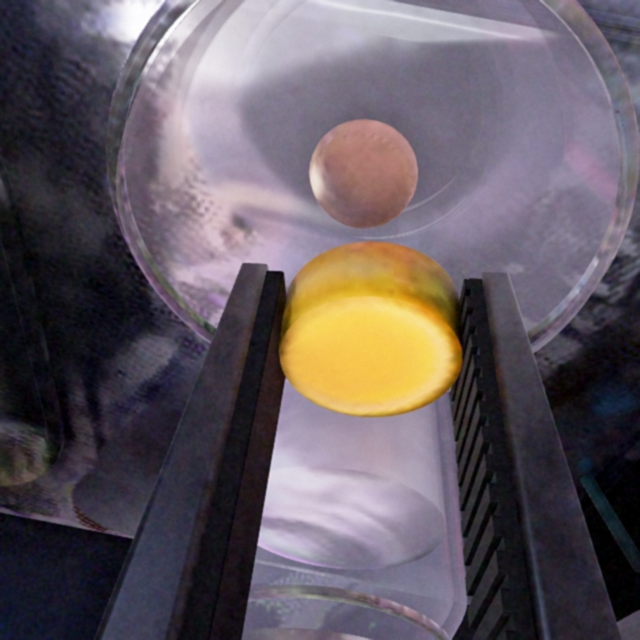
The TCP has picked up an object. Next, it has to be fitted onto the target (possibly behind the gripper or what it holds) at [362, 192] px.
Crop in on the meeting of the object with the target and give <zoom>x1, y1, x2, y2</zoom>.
<zoom>190, 100, 480, 390</zoom>
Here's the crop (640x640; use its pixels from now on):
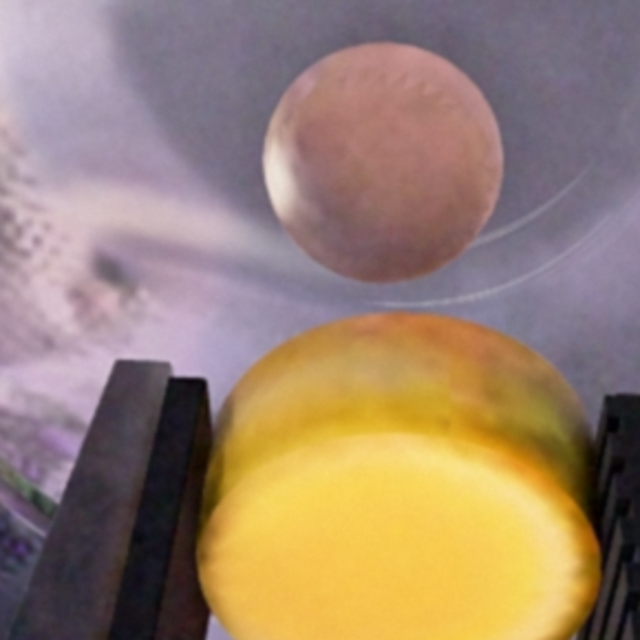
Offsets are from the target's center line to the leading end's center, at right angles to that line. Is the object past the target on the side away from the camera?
Yes
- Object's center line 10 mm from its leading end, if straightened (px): (393, 538)
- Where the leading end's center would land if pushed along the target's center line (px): (414, 270)
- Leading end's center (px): (400, 456)
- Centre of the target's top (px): (380, 203)
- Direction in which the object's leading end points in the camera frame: [0.11, -0.69, 0.72]
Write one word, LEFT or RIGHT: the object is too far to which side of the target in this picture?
RIGHT
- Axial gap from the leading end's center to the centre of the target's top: 29.2 mm
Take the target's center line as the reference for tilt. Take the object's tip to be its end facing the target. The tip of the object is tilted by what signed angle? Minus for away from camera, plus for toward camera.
+2°
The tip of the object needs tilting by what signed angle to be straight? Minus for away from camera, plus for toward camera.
-2°
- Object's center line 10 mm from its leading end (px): (394, 541)
